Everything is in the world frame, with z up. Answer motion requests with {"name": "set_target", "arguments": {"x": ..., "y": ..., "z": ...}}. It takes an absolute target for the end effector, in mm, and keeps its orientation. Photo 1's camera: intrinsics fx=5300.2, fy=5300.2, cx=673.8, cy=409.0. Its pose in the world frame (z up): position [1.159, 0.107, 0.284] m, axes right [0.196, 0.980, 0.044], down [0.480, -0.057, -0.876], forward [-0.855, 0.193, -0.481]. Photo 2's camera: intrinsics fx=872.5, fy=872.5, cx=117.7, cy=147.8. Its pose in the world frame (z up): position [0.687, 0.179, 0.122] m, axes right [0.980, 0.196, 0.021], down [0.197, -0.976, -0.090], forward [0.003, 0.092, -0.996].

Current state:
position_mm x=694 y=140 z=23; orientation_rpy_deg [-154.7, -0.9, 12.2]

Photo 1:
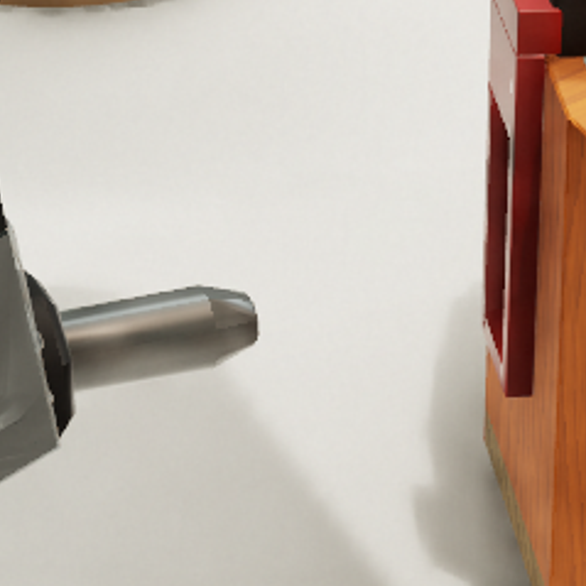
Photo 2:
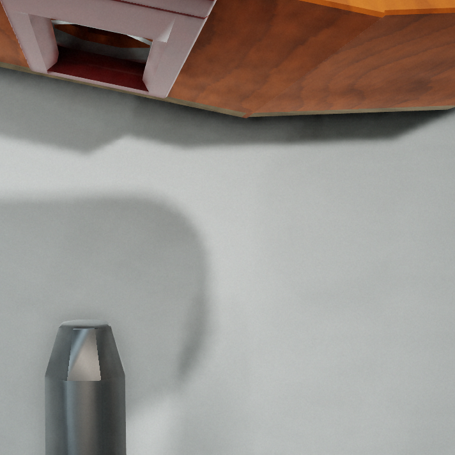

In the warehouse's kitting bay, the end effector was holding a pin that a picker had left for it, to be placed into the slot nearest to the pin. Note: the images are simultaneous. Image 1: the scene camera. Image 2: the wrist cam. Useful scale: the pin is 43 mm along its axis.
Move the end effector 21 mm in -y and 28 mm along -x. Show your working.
Now at x=694 y=140 z=23
Move by x=-28 y=-21 z=0
x: 694 - 28 = 666
y: 140 - 21 = 119
z: 23 + 0 = 23
Final answer: {"name": "set_target", "arguments": {"x": 666, "y": 119, "z": 23}}

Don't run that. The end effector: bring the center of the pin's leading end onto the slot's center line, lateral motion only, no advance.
{"name": "set_target", "arguments": {"x": 690, "y": 140, "z": 30}}
